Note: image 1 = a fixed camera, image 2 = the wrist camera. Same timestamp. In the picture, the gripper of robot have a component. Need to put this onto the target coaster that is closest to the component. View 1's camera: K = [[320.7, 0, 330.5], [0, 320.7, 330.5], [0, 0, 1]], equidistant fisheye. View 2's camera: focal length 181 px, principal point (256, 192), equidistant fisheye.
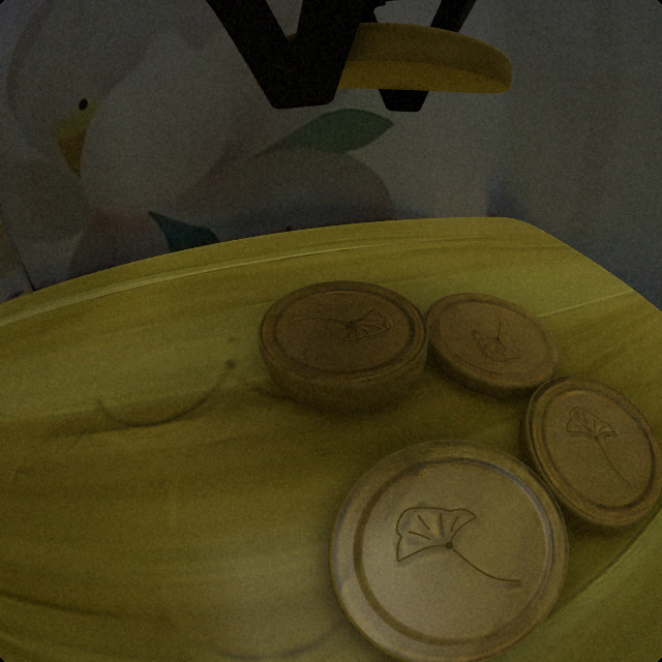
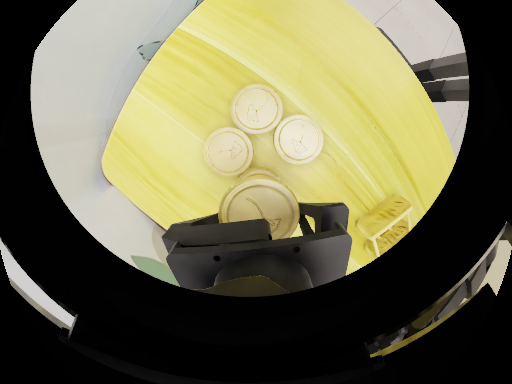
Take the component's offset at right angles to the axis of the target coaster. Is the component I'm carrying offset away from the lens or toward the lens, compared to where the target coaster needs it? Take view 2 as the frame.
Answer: It's offset toward the lens.
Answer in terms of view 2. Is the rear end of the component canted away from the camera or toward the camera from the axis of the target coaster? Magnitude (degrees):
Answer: 1° away
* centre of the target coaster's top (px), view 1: (343, 321)
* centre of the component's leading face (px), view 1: (382, 79)
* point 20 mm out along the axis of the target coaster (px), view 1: (343, 283)
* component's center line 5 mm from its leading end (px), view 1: (382, 65)
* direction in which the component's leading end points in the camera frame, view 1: [0.04, 0.78, 0.62]
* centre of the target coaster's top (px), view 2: (259, 194)
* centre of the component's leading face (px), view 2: (259, 213)
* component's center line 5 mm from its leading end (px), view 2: (259, 215)
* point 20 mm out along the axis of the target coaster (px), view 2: (259, 198)
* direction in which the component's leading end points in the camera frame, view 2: [0.00, -0.34, 0.94]
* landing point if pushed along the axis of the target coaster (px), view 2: (258, 184)
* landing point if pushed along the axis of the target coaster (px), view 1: (373, 332)
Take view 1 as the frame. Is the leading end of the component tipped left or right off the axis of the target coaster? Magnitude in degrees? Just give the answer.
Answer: 1° right
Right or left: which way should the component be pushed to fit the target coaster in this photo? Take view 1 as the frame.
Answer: It should be pushed to the left.
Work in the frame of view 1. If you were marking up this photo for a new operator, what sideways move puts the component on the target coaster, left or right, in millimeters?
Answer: Left, 13.7 mm
